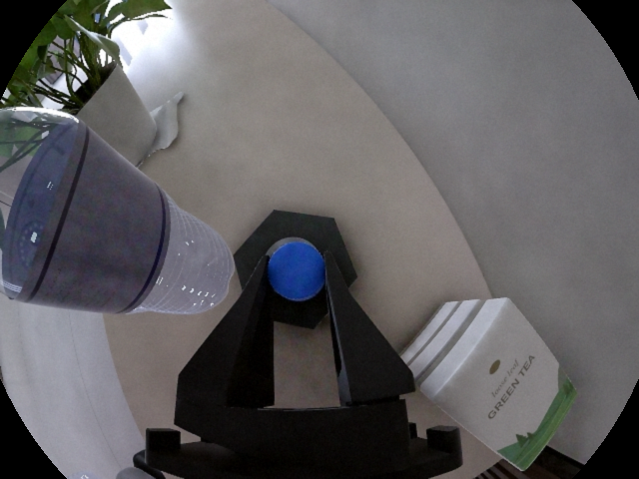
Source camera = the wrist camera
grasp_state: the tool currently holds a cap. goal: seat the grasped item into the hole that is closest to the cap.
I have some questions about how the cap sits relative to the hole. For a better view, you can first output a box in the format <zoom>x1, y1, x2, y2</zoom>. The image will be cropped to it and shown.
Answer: <zoom>230, 210, 350, 330</zoom>
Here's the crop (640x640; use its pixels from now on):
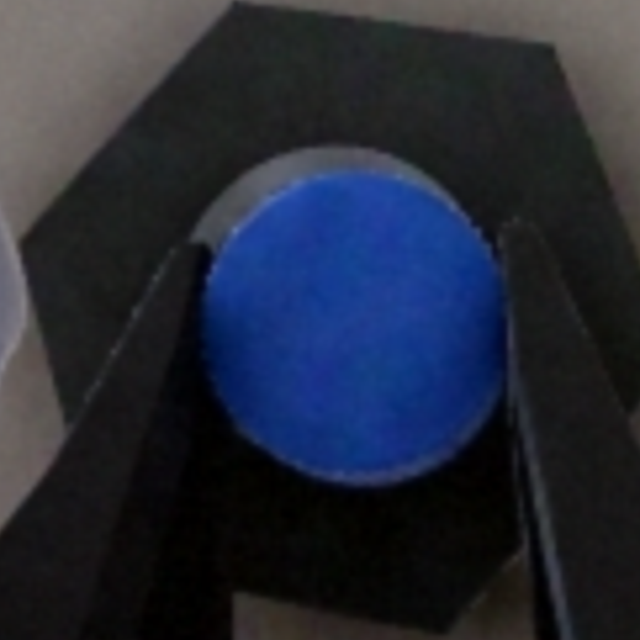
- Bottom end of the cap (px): (364,338)
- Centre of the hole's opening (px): (328,300)
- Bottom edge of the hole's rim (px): (325,430)
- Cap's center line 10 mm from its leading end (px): (354,322)
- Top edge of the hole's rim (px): (331,174)
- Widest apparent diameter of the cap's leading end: 292 px
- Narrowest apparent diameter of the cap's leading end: 286 px
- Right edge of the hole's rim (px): (458,299)
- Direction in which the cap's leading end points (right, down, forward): [0.01, 0.29, 0.96]
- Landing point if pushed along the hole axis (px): (388,360)
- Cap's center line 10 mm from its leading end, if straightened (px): (347,323)
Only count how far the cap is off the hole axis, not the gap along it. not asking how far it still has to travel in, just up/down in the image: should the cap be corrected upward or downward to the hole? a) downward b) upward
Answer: b
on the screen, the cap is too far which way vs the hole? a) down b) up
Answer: a
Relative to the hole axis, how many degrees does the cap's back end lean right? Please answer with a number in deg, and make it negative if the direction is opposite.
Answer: 3
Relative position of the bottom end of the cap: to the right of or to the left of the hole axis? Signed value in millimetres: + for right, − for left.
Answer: 7.2
